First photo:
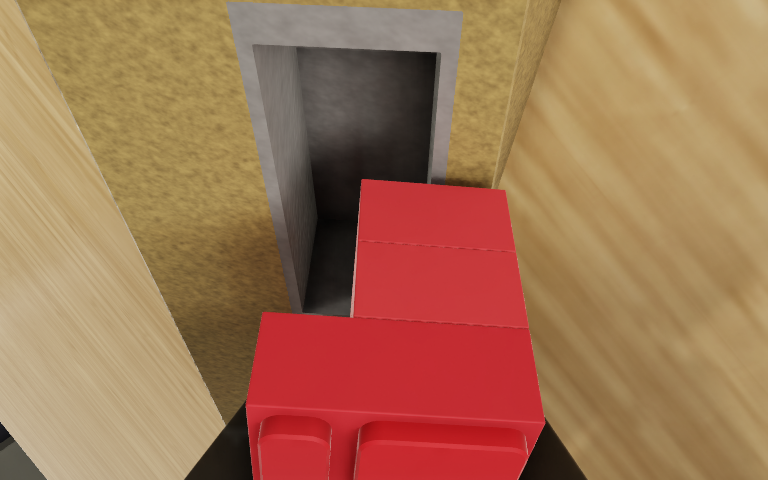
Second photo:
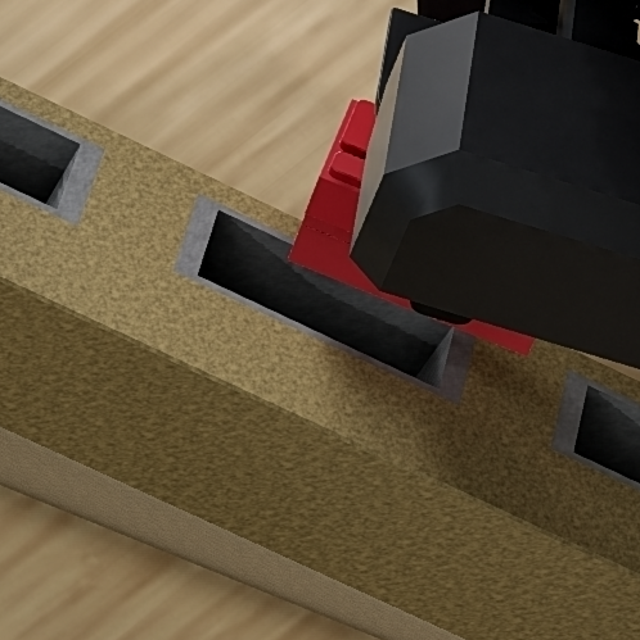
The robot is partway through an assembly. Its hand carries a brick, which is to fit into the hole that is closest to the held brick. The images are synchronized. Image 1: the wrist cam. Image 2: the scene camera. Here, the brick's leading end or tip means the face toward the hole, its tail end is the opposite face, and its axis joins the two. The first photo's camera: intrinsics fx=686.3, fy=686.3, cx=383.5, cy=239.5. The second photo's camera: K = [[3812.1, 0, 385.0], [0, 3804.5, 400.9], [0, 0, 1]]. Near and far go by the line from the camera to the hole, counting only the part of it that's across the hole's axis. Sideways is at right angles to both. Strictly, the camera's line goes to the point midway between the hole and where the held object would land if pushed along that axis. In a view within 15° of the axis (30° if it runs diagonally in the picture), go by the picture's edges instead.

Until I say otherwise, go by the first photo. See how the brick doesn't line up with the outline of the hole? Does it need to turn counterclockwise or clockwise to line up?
counterclockwise

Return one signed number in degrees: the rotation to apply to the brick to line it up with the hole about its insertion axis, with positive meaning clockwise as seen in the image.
-5

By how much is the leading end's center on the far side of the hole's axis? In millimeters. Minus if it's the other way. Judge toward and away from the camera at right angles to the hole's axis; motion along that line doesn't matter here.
13.5

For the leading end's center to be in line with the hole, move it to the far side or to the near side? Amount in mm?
13.5 mm to the near side

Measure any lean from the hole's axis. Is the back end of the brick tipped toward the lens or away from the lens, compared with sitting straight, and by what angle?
Toward the lens, 9°
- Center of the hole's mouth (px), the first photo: [355, 214]
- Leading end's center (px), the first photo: [409, 321]
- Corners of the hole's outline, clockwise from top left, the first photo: [251, 44], [441, 52], [419, 319], [302, 312]
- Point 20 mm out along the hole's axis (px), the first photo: [337, 361]
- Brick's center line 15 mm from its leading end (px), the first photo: [410, 421]
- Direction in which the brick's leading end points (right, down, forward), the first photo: [0.01, -0.70, 0.71]
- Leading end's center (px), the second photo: [417, 282]
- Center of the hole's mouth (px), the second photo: [328, 299]
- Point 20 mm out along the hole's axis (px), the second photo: [373, 234]
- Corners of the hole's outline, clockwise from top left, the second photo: [218, 209], [455, 322], [439, 389], [197, 275]
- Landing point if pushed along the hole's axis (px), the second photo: [402, 303]
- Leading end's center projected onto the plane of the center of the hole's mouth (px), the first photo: [411, 279]

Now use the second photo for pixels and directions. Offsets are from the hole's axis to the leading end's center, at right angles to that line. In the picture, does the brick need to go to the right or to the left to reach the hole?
It needs to go to the left.

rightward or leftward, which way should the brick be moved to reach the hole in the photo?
leftward

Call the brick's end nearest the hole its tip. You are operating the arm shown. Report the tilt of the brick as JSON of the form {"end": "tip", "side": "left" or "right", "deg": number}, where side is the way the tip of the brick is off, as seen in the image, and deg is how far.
{"end": "tip", "side": "right", "deg": 9}

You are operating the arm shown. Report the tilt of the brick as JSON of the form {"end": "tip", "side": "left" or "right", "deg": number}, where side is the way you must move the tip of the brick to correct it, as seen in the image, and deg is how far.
{"end": "tip", "side": "left", "deg": 9}
